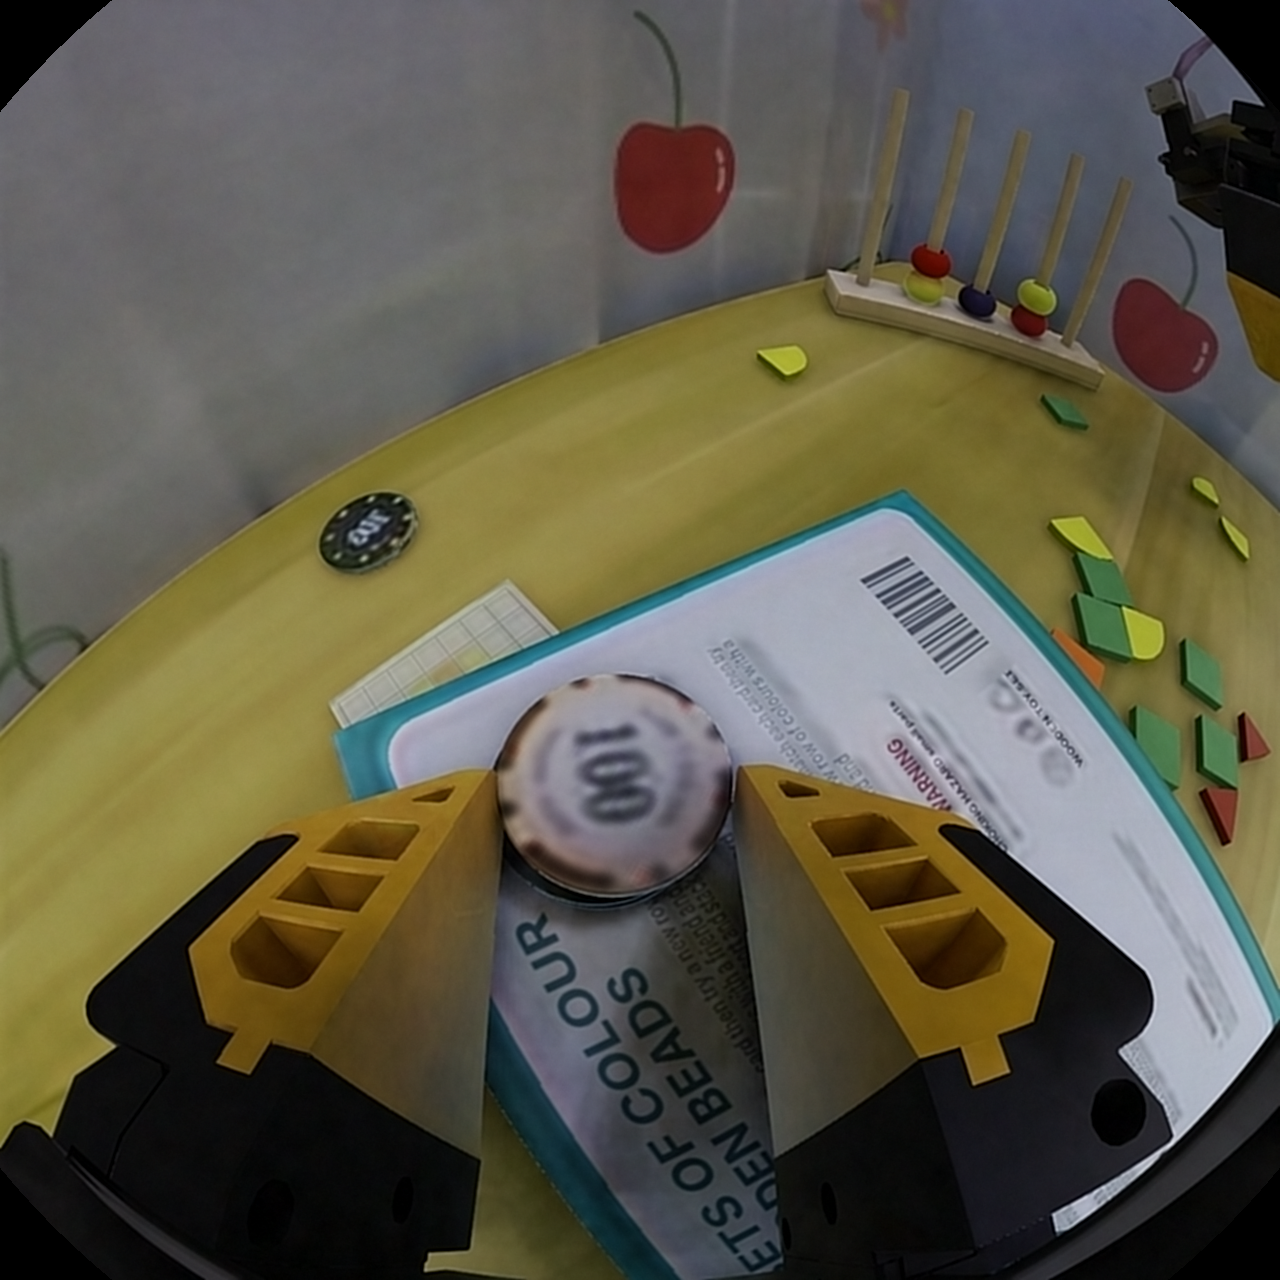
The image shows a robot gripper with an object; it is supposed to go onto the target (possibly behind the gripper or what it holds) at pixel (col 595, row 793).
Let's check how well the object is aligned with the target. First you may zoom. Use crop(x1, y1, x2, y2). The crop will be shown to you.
crop(350, 530, 770, 950)
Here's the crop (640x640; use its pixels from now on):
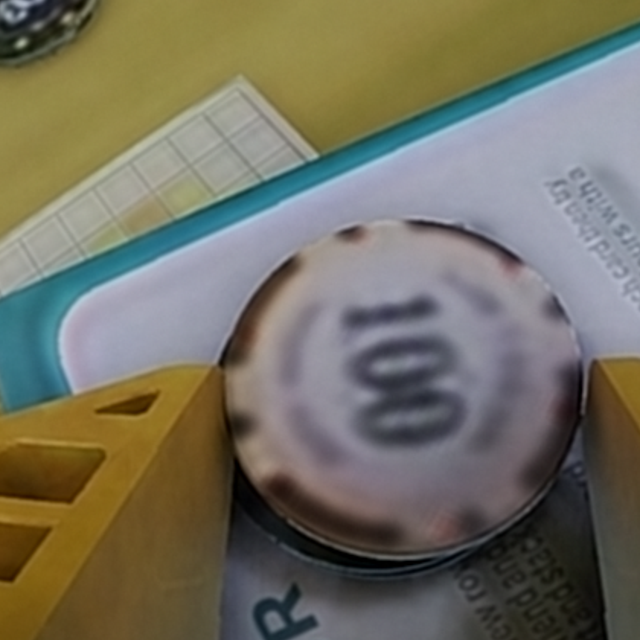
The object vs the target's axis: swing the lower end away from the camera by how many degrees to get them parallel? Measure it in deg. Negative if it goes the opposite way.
1
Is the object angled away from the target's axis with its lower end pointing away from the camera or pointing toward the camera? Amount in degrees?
toward, 1 degree
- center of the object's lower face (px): (402, 384)
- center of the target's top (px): (374, 401)
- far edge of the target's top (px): (354, 252)
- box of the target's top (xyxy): [207, 252, 544, 569]
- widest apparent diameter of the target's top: 337 px
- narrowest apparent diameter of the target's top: 315 px
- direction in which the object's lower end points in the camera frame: [0.01, 0.56, 0.83]
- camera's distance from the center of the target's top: 10.3 cm
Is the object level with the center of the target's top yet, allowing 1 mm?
no
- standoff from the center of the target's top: 5.0 mm
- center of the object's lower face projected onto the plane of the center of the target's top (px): (403, 398)
